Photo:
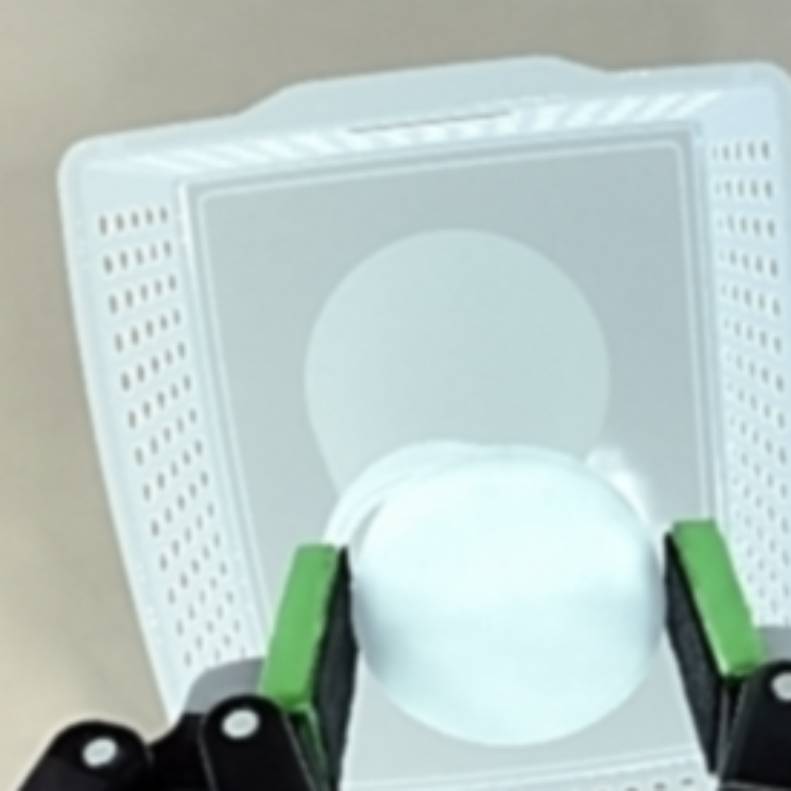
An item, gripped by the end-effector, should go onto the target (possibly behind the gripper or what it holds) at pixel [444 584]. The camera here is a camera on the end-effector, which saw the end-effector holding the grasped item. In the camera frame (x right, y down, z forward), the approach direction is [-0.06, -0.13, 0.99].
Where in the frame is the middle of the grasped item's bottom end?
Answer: (508, 584)

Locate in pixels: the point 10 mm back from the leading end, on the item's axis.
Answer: (509, 609)

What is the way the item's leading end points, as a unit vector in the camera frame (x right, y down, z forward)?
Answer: [-0.05, -0.13, 0.99]

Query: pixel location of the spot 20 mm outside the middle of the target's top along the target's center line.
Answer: (441, 637)

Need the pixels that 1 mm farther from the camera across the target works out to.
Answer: 5.0

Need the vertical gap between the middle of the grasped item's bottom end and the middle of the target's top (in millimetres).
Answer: 1.1 mm

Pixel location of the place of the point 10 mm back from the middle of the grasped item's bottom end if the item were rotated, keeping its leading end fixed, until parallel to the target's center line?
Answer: (510, 609)

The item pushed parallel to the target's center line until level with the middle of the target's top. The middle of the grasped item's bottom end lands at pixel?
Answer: (507, 581)

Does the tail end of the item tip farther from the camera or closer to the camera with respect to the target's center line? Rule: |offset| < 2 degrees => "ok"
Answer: ok
